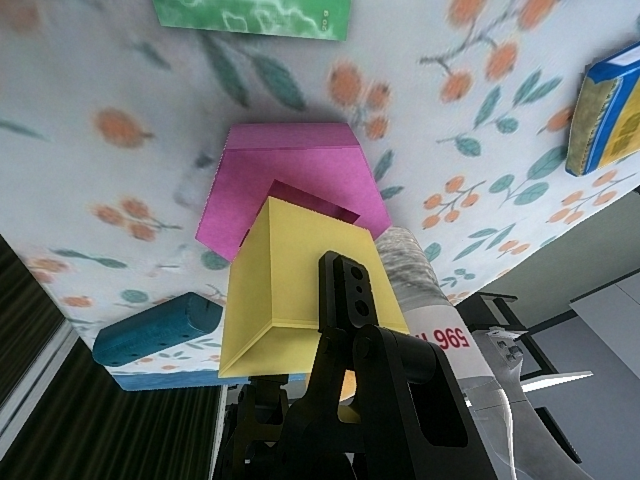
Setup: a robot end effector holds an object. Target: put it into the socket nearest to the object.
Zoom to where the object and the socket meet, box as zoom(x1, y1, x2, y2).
zoom(170, 100, 470, 400)
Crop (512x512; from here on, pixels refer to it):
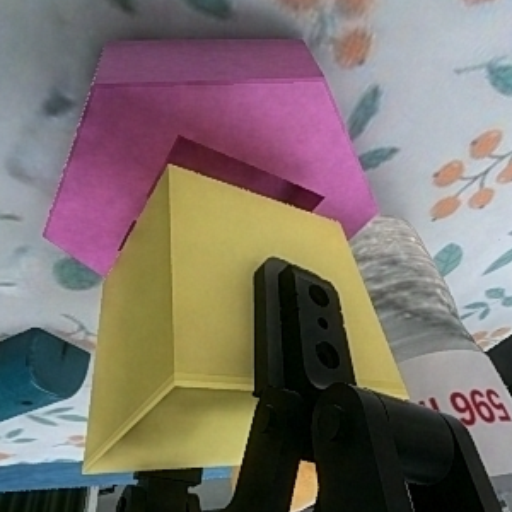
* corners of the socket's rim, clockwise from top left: (179, 133), (325, 197), (246, 284), (117, 250)
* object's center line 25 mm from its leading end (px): (225, 307)
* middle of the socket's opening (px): (219, 224)
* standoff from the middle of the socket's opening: 26 mm
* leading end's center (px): (219, 253)
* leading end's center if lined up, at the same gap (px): (224, 267)
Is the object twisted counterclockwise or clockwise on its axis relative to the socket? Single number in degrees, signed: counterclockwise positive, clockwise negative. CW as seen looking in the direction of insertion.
0.3
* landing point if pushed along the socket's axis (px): (214, 210)
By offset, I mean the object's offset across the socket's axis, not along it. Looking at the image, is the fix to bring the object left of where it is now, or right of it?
The fix is to bring it right.
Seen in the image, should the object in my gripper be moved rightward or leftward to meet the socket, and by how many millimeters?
Rightward, 2 mm
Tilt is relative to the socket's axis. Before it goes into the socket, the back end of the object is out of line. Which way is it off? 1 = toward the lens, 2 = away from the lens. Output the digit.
2
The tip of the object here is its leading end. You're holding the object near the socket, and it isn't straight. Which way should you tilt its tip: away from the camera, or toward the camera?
away
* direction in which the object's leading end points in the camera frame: [-0.15, -0.76, 0.63]
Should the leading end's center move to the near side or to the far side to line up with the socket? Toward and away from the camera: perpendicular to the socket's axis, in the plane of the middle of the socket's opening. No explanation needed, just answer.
far side
